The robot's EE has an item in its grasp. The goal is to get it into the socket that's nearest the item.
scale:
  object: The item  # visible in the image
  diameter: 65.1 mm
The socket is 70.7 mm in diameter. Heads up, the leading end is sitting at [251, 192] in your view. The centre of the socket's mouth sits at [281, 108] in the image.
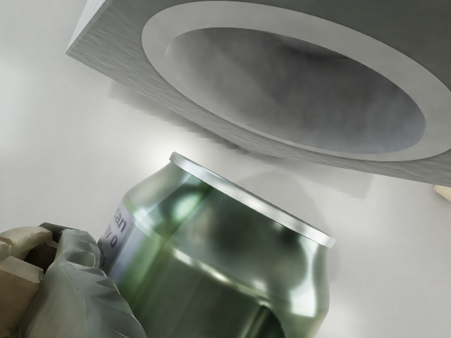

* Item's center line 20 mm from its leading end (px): [220, 251]
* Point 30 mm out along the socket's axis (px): [245, 205]
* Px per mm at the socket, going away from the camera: 1.2
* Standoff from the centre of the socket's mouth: 25.9 mm
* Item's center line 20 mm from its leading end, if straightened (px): [228, 255]
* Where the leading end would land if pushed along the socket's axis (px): [280, 114]
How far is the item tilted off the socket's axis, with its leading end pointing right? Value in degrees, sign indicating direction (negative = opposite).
8
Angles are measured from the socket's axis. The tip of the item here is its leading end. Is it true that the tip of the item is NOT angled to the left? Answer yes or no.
yes
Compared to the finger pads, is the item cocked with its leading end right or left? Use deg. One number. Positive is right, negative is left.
-2
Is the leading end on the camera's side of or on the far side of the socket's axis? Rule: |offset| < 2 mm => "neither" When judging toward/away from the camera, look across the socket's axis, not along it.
Far side
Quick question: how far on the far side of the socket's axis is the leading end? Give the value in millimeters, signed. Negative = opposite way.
5.5
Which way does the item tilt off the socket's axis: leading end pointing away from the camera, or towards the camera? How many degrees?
1° towards
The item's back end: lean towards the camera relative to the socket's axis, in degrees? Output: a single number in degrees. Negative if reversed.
-1
